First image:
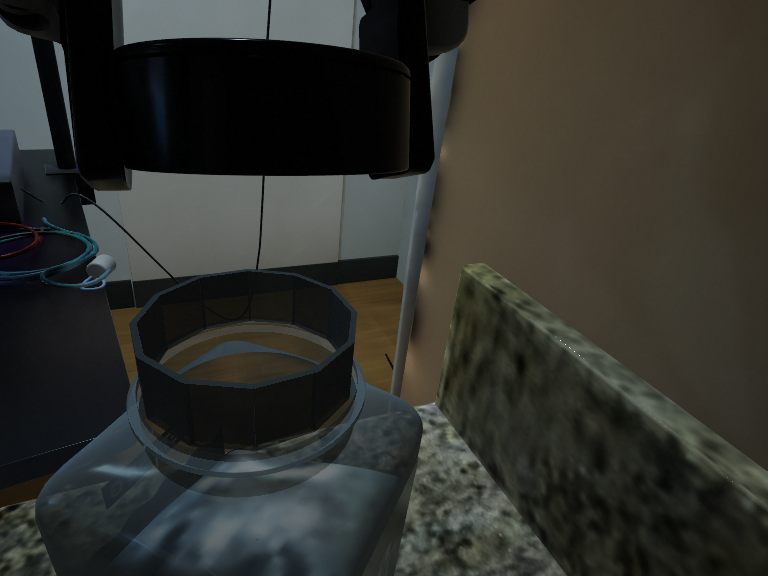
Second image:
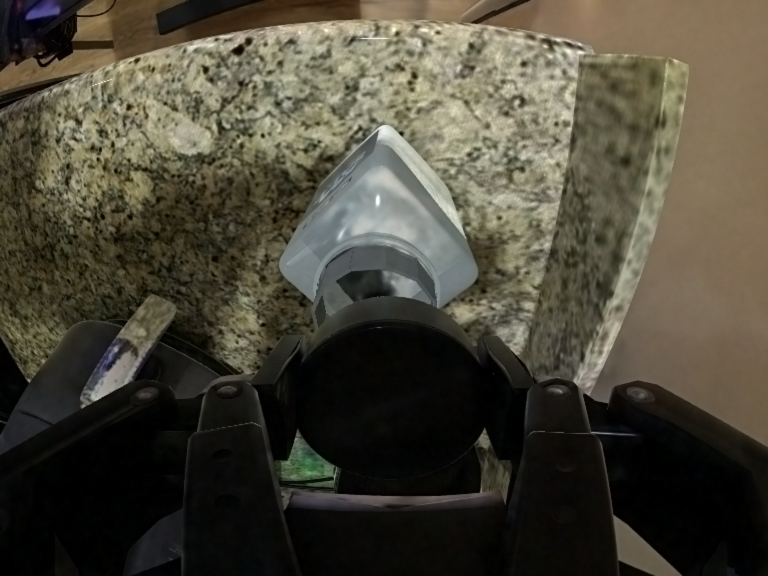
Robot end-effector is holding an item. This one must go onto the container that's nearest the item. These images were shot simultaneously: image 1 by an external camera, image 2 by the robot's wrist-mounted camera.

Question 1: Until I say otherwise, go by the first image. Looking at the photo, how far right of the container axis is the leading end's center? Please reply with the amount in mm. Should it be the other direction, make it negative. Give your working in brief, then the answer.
Leading end at (274, 167), container at (250, 317)
Gap along the axis ≈ 33.3 mm
Pushed straight on, it lands at (275, 306)
Its miss has a component of 24.7 px right
Scale that way ≈ 4.43 px/mm
Offset = 24.7 / 4.43 = 5.6 mm
Answer: 5.6
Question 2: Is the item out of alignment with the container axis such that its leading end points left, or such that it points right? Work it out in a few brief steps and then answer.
Leading end at (274, 167)
10 mm back along its center line: (272, 115)
If it were straight, that would be at (274, 116)
The difference has a component of 2.0 px left
At about 5.19 px/mm, that's 2.0 / 5.19 = 0.4 mm
Its tail end leans asin(0.4 / 10) = 2° that way, so its leading end points right
Answer: Right
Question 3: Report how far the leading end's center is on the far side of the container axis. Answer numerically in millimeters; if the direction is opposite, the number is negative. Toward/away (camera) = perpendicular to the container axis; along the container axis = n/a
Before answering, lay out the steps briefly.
The first image: leading end at (274, 167), container at (250, 317)
The second image: leading end at (391, 377), container at (375, 321)
Let g be the gap along the axis, d the offset away from the first image's camera, and s the offset to the right in the first image
s ≈ 5.6 mm
In the first image it looks 30.7 mm out along the axis: 0.85 g + 0.53 d - 0.02 s = 30.7
In the second image it looks 17.3 mm out along the axis: 0.62 g - 0.78 d + 0.11 s = 17.3
Solving: g = 33.2 mm, d = 5.0 mm
Answer: 5.0
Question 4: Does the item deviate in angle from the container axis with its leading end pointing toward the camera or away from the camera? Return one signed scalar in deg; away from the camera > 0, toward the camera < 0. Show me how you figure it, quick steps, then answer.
If it were straight, the item would be seen about 75° from end-on
It's seen about 87° from end-on
Its tail end leans 87 - 75 = 12° away from the camera, so its leading end points toward the camera
Answer: -12
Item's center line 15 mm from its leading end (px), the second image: (391, 407)
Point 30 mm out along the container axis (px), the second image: (371, 377)
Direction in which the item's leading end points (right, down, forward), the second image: [0.01, -0.35, 0.94]
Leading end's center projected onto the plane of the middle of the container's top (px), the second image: (391, 313)
